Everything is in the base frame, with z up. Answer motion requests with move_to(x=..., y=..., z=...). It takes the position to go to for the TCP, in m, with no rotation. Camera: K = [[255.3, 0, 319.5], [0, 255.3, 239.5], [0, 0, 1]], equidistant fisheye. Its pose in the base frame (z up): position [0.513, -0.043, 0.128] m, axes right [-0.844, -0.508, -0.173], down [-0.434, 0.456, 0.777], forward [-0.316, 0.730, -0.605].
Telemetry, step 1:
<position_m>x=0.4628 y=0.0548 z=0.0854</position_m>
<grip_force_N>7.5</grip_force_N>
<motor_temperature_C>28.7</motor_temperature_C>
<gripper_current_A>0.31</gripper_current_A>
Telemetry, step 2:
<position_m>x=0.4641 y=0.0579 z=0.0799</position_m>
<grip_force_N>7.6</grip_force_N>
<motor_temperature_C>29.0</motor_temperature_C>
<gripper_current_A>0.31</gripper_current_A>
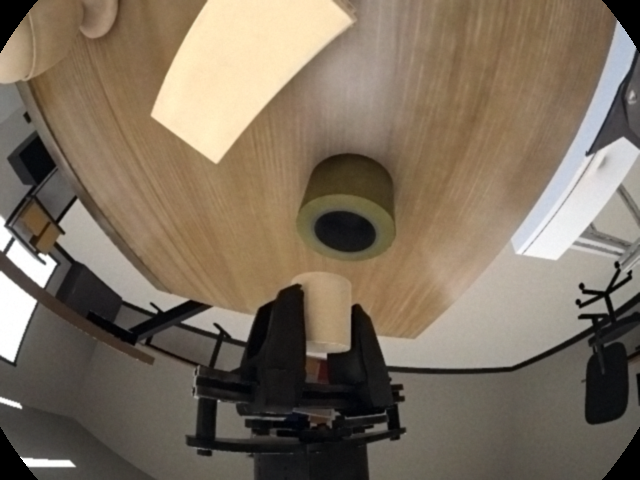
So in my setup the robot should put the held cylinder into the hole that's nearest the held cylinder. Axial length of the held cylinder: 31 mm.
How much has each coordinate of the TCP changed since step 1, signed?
x=0.0013 y=0.0031 z=-0.0055
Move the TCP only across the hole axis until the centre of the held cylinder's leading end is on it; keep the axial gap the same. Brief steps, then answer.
Now at x=0.4641 y=0.0579 z=0.0799
Move by x=-0.0027 y=-0.0099 z=0.0000
x: 0.4641 - 0.0027 = 0.4614
y: 0.0579 - 0.0099 = 0.0480
z: 0.0799 + 0.0000 = 0.0799
Answer: move_to(x=0.4614, y=0.0480, z=0.0799)
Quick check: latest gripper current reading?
0.31 A
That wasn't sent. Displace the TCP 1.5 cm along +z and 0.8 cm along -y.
move_to(x=0.4641, y=0.0499, z=0.0949)
